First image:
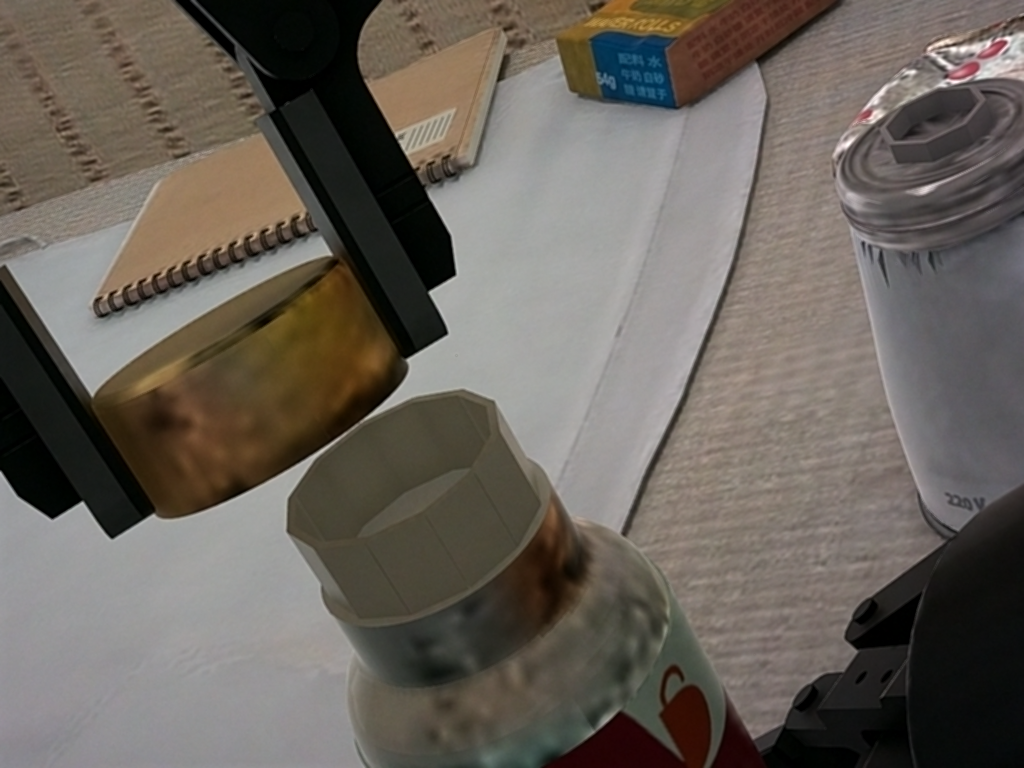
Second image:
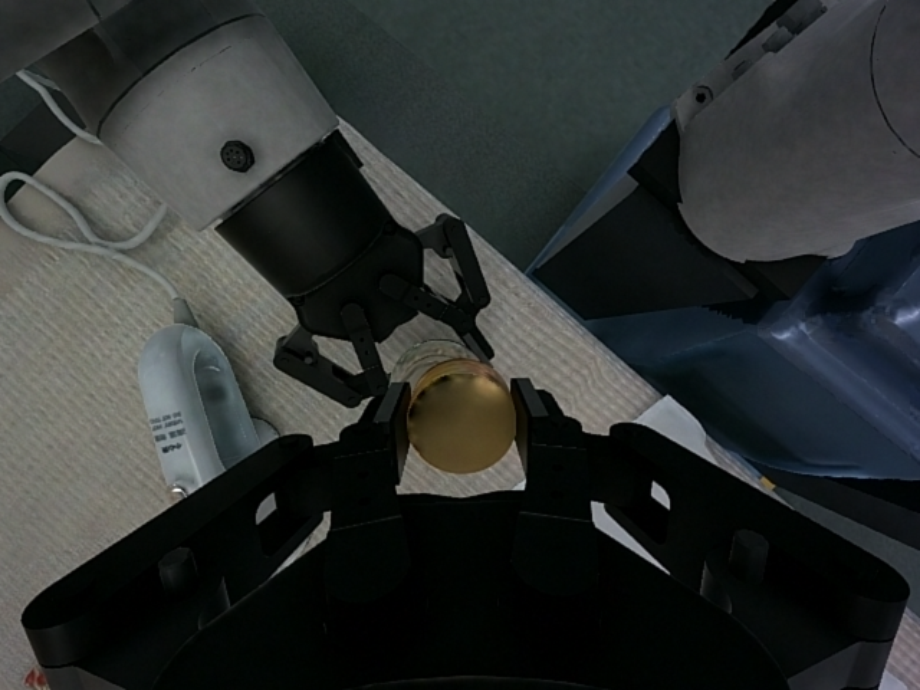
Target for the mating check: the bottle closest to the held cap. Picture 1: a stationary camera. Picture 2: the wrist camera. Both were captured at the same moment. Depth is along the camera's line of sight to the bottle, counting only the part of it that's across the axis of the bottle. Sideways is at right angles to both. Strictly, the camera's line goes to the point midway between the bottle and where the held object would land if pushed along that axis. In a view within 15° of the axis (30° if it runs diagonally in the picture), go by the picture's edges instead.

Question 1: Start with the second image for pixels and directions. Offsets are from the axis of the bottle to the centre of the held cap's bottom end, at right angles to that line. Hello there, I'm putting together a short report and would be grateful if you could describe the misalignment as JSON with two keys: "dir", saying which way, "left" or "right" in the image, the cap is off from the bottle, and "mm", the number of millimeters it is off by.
{"dir": "right", "mm": 11}

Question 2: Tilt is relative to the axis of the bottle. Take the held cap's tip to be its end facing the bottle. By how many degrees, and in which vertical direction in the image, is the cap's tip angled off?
14° up

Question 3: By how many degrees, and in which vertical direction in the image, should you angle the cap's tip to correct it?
14° down
